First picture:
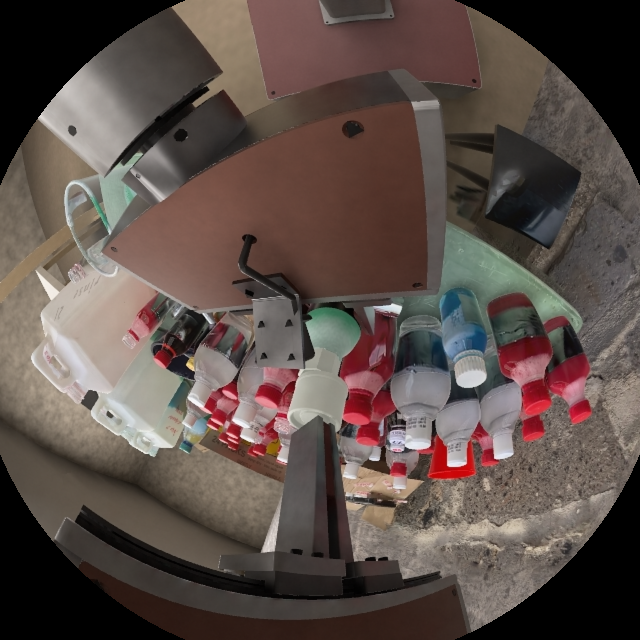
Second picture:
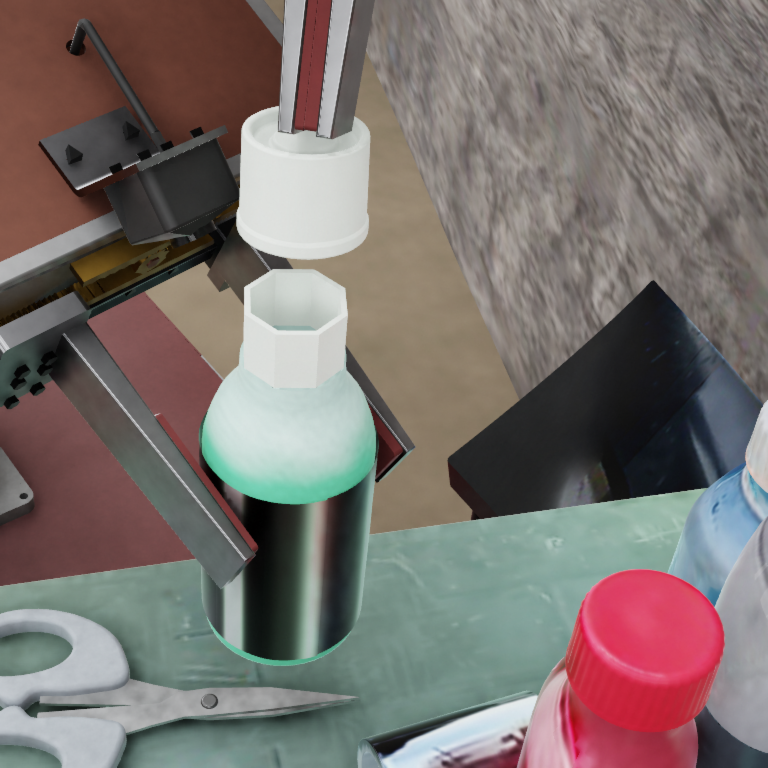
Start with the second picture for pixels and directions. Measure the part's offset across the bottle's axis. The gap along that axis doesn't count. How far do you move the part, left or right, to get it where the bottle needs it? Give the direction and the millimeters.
0.9 mm left
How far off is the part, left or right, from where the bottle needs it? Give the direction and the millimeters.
0.9 mm right
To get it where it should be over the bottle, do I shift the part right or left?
left
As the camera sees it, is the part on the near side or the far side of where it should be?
the far side
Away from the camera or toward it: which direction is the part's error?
Away from the camera.
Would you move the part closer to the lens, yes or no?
Yes
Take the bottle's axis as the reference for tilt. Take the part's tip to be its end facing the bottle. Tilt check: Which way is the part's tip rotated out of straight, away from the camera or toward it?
The tip is rotated 8° toward the camera.
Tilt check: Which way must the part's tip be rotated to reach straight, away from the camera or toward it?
The tip must be rotated 8° away from the camera.
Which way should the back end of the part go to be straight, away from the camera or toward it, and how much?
Toward the camera, 8 degrees.
